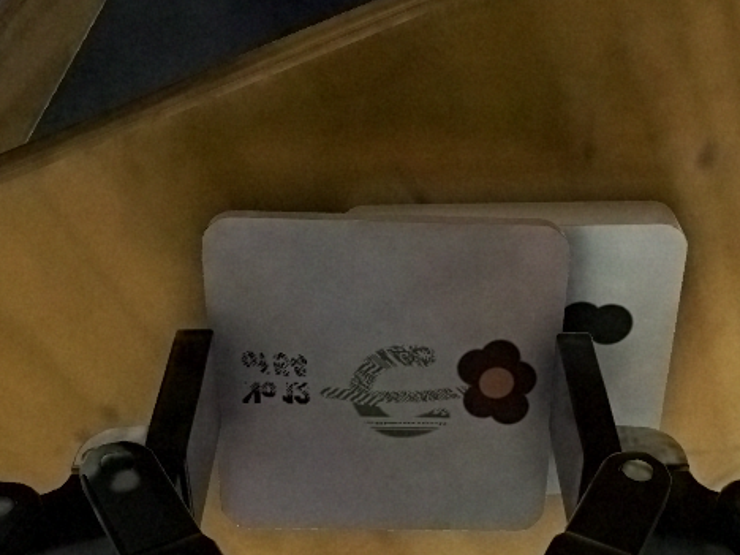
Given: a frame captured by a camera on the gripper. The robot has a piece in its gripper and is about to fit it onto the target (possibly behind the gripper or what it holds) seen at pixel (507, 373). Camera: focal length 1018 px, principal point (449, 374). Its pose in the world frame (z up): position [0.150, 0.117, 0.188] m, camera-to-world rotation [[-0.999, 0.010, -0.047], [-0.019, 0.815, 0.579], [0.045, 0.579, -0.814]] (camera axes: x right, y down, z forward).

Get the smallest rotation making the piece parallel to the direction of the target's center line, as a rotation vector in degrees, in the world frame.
[-8, -1, 0]
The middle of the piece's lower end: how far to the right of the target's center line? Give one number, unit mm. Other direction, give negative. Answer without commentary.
-25.5
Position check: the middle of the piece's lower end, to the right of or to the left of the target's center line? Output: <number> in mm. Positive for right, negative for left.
-25.5
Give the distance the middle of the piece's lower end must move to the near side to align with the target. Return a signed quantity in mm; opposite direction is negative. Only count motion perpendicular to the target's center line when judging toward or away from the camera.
-6.5
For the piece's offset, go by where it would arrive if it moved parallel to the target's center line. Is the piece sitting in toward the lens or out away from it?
in
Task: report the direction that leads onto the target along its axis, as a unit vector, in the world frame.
[0.00, 0.00, -1.00]
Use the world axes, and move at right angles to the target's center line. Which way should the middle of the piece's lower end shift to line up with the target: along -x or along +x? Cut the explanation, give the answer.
-x
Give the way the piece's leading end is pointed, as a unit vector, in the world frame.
[-0.01, 0.14, -0.99]
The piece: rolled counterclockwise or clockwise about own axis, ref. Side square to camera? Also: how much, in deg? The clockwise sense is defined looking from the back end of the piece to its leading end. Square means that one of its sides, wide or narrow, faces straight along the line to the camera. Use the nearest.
1 degree counterclockwise
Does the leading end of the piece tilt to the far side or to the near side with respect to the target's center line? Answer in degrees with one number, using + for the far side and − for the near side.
8
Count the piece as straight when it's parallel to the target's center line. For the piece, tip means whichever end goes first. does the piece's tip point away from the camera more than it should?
yes
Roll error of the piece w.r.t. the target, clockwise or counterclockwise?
Clockwise
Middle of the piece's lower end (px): (385, 378)
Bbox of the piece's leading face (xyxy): [202, 209, 570, 521]
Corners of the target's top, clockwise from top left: (334, 225), (697, 224), (649, 494), (348, 498)
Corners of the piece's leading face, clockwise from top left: (202, 209), (570, 218), (540, 521), (225, 517)
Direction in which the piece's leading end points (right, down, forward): [-0.04, -0.46, 0.89]
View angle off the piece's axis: 28 degrees
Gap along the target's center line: 7.6 mm
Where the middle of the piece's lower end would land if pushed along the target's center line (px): (386, 357)
